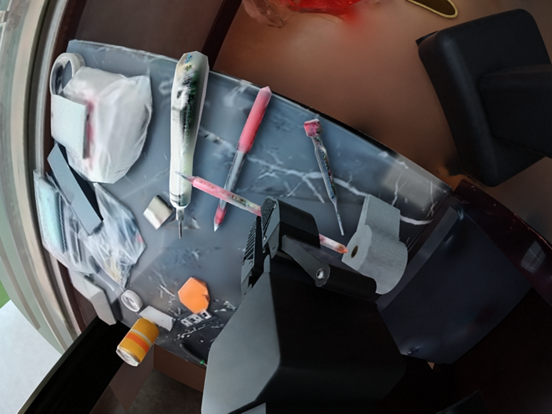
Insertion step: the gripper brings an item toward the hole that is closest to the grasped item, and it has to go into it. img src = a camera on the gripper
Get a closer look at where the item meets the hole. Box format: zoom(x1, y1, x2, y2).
zoom(280, 190, 380, 290)
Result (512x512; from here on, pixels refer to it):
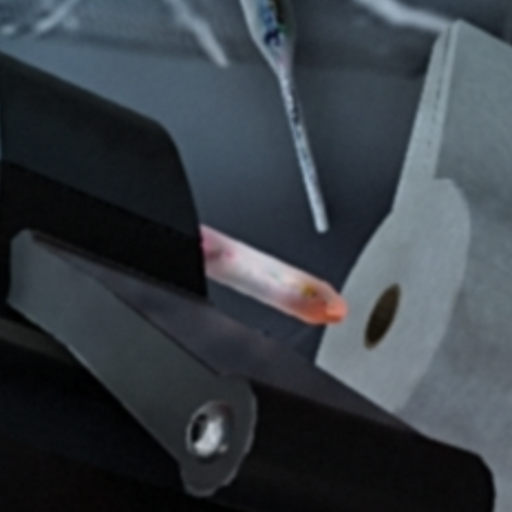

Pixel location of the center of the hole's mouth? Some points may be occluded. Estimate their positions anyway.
[382, 316]

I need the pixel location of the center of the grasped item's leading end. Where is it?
[340, 312]

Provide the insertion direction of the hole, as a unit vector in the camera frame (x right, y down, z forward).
[0.91, 0.42, 0.00]

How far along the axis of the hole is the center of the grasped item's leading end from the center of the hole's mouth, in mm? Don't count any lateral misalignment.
6 mm

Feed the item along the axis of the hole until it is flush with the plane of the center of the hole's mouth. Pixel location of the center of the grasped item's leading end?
[370, 326]

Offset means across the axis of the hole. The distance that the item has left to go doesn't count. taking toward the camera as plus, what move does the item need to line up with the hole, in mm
+3 mm

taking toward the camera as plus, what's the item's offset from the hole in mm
-3 mm

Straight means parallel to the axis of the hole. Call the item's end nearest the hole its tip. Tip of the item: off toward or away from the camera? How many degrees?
Away, 10°

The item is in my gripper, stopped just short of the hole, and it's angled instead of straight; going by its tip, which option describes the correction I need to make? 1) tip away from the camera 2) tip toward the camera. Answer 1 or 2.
2
